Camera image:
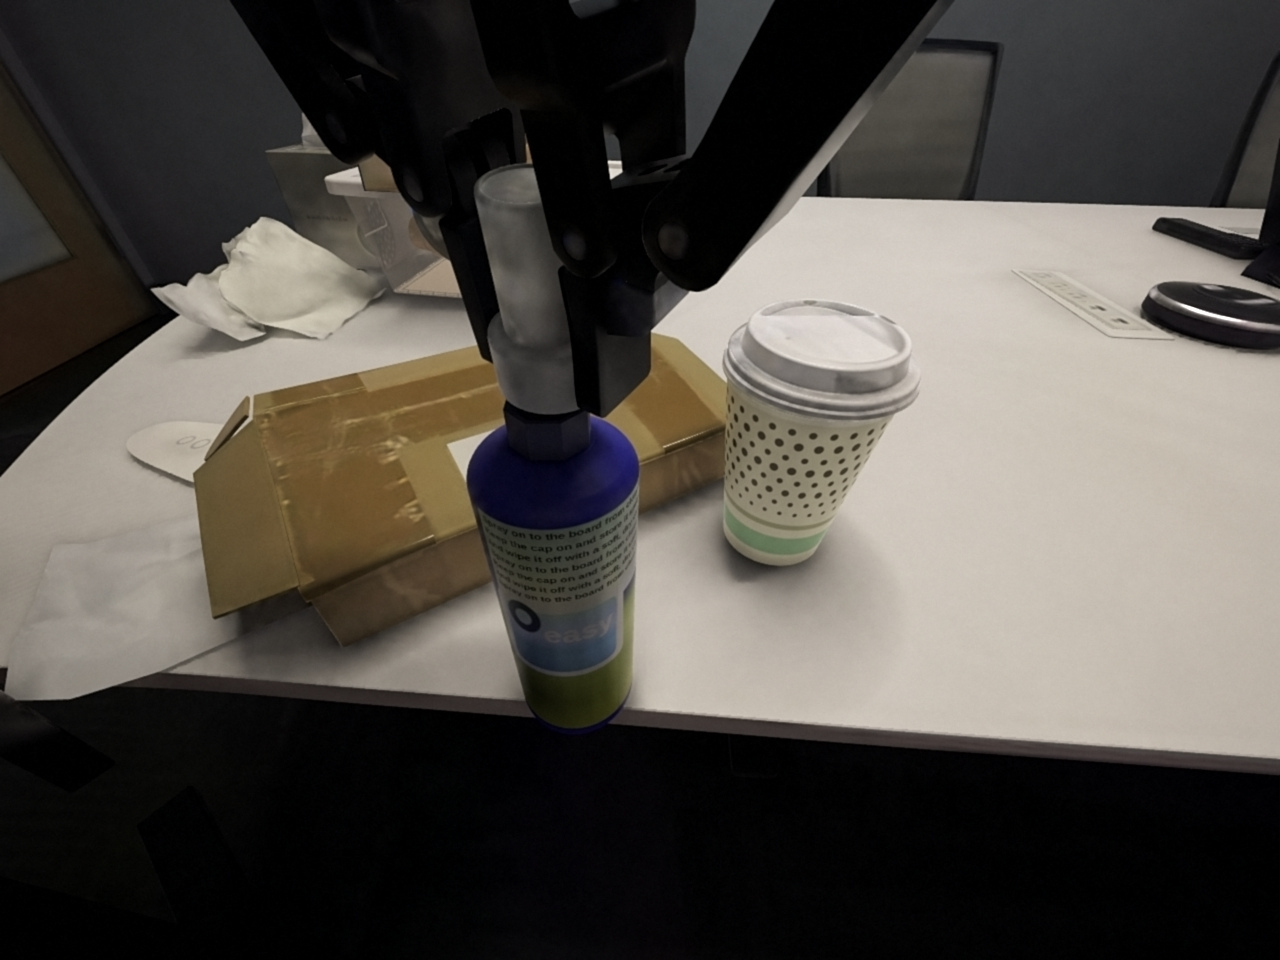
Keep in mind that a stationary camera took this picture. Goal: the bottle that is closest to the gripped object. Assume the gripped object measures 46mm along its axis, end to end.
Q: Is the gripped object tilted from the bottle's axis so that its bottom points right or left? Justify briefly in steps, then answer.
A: Bottom at (555, 375)
30 mm back along its center line: (537, 263)
If it were straight, that would be at (543, 251)
The difference has a component of 6.9 px left
At about 4.76 px/mm, that's 6.9 / 4.76 = 1.4 mm
Its top leans asin(1.4 / 30) = 3° that way, so its bottom points right
Final answer: Right
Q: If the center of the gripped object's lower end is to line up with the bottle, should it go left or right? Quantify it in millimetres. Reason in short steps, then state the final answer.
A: Bottom at (555, 375), bottle at (546, 400)
Gap along the axis ≈ 7.6 mm
Pushed straight on, it lands at (558, 400)
Its miss has a component of 11.0 px right
Scale that way ≈ 3.79 px/mm
Offset = 11.0 / 3.79 = 2.9 mm
Final answer: Left, 2.9 mm
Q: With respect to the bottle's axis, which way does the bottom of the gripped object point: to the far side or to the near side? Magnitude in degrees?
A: Far side, 11°
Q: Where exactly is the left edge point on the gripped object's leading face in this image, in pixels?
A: (497, 381)
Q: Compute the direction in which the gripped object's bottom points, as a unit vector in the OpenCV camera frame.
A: [-0.01, 0.61, 0.79]
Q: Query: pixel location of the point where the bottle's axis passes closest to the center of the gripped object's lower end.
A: (543, 374)
